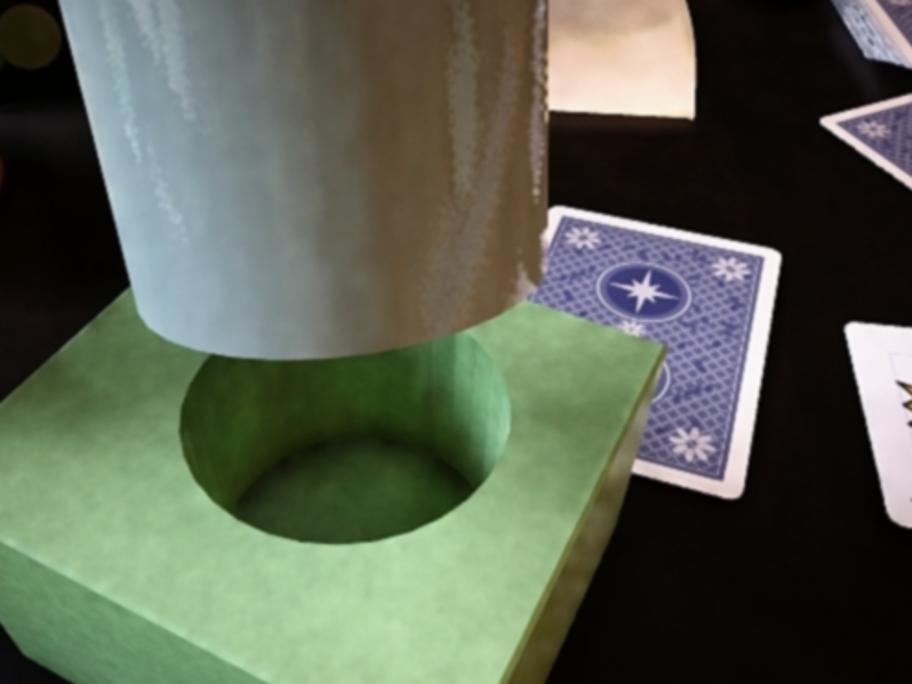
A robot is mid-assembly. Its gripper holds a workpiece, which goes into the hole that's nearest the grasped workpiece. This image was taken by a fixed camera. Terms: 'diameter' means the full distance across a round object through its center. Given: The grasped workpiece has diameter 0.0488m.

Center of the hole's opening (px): (345, 406)
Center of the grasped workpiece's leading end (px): (342, 269)
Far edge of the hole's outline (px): (336, 298)
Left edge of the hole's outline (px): (179, 420)
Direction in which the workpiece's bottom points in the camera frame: [0.09, 0.86, 0.51]
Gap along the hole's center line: 31.3 mm
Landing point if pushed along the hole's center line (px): (356, 436)
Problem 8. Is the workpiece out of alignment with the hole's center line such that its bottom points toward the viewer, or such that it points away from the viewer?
Toward
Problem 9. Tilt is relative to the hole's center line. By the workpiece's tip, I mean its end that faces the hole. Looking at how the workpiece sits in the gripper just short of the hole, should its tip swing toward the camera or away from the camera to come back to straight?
Its tip should swing 19° away from the camera.
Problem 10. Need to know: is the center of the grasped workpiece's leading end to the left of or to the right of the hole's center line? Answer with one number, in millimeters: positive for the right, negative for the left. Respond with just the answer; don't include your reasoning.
1.3
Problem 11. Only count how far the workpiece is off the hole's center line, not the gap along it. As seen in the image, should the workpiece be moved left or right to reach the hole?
Left
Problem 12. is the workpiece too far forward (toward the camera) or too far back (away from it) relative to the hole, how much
too far forward, 6.3 mm
